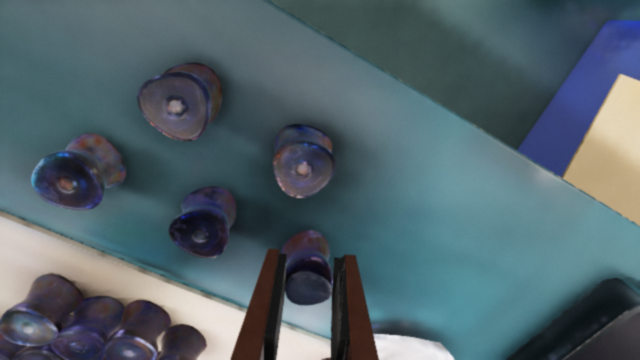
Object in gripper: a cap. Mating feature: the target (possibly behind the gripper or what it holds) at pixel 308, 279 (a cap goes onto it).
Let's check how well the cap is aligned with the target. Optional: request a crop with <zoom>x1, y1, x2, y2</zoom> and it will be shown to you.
<zoom>250, 230, 360, 340</zoom>
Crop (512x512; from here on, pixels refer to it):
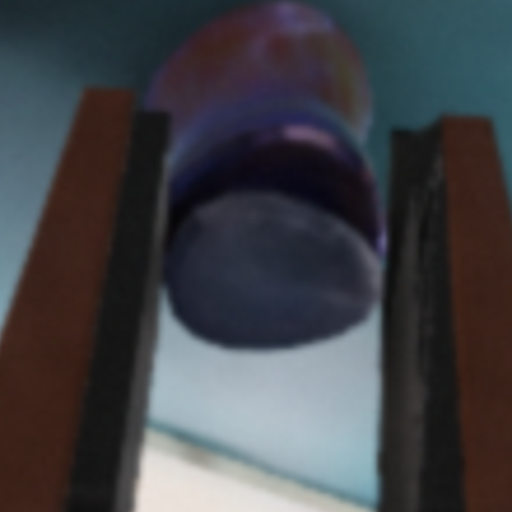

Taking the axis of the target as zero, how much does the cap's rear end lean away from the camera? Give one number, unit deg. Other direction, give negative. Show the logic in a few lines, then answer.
Leading end at [269, 270]
10 mm back along its center line: [263, 360]
If it were straight, that would be at [274, 355]
The difference has a component of 5.0 px away from the camera
At about 8.54 px/mm, that's 5.0 / 8.54 = 0.6 mm
Its rear end leans asin(0.6 / 10) = 3° that way, so its leading end points towards the camera
Answer: 3

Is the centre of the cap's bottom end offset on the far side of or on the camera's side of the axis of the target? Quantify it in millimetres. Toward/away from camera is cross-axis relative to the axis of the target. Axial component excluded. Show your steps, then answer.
Leading end at [269, 270], target at [272, 232]
Gap along the axis ≈ 4.7 mm
Pushed straight on, it lands at [267, 233]
Its miss has a component of 1.0 px away from the camera
Scale that way ≈ 8.17 px/mm
Offset = 1.0 / 8.17 = 0.1 mm
Answer: 0.1 mm to the far side

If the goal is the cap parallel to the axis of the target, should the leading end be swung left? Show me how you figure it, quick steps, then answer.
Leading end at [269, 270]
10 mm back along its center line: [263, 360]
If it were straight, that would be at [274, 355]
The difference has a component of 11.2 px left
At about 11.75 px/mm, that's 11.2 / 11.75 = 1.0 mm
Its rear end leans asin(1.0 / 10) = 6° that way, so its leading end points right
Answer: yes
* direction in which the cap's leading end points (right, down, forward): [0.02, -0.50, 0.87]
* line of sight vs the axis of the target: 43°
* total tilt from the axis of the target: 6°
